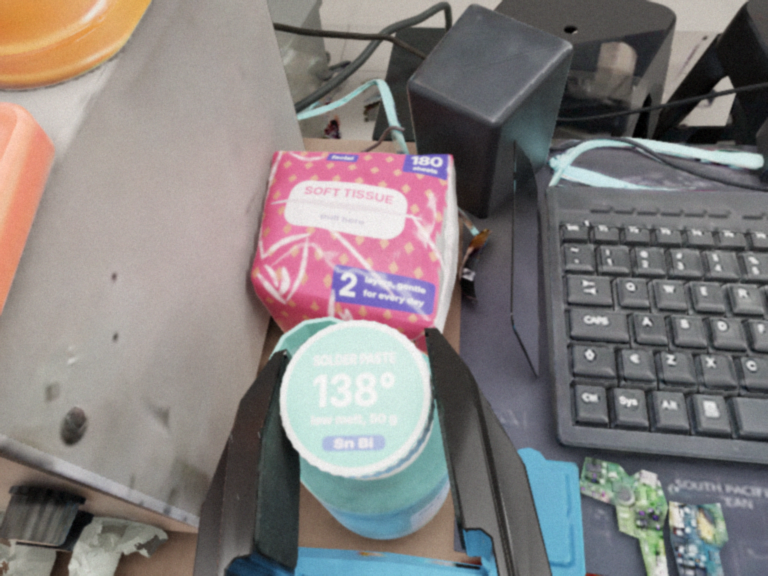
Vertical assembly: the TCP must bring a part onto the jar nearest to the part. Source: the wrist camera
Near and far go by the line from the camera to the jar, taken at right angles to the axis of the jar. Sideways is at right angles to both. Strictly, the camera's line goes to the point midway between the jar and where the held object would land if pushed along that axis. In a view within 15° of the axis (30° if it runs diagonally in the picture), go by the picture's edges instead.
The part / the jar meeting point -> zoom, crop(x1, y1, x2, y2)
crop(160, 146, 590, 576)
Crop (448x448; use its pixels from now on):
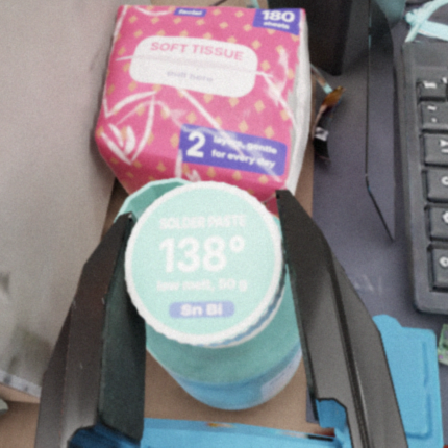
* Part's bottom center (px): [211, 266]
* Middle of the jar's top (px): [167, 227]
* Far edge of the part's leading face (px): [184, 199]
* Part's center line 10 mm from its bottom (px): [203, 259]
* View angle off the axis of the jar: 26°
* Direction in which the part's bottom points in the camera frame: [0.13, 0.35, 0.93]
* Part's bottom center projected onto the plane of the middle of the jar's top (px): [215, 281]
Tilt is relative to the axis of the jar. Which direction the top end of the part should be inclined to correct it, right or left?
It should be inclined to the right.
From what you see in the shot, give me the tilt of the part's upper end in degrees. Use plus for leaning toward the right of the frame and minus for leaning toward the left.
-8°
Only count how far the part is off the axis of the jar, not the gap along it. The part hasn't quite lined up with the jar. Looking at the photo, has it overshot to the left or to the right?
It has overshot to the right.
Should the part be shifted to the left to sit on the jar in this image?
Yes
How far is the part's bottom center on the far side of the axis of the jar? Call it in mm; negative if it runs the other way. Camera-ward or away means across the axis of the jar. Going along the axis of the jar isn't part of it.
-20.3
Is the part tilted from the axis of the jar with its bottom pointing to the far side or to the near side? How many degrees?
9° to the far side
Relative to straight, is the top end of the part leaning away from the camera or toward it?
It leans 9 degrees toward the camera.
